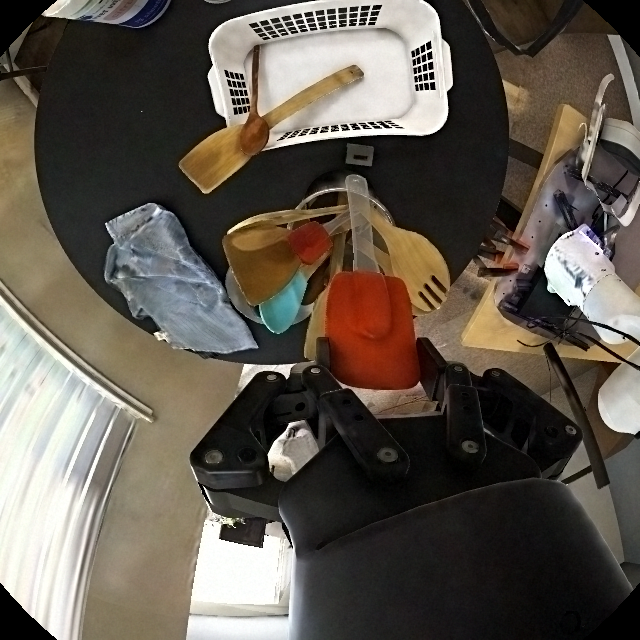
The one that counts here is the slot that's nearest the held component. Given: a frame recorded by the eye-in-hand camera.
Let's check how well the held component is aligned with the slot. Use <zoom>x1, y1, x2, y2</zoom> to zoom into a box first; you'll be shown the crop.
<zoom>310, 140, 410, 240</zoom>
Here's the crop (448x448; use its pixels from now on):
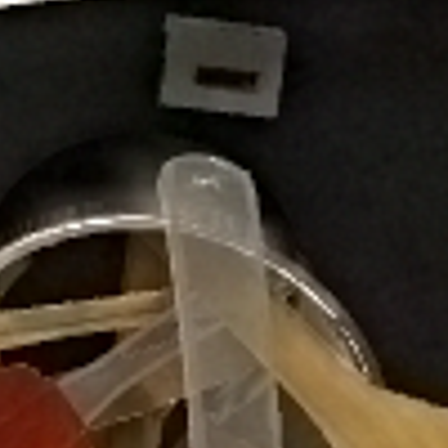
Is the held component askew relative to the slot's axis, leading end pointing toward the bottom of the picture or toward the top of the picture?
up
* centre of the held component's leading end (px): [202, 161]
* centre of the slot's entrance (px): [227, 79]
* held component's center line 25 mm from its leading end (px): [208, 203]
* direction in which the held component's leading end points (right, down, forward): [0.04, -0.80, 0.59]
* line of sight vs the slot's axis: 10°
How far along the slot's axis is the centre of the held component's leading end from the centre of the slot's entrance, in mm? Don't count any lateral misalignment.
Unclear from nearly end-on: about 124 to 172 mm. A look from the side would settle it.
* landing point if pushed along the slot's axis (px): [181, 81]
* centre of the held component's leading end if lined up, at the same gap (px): [265, 159]
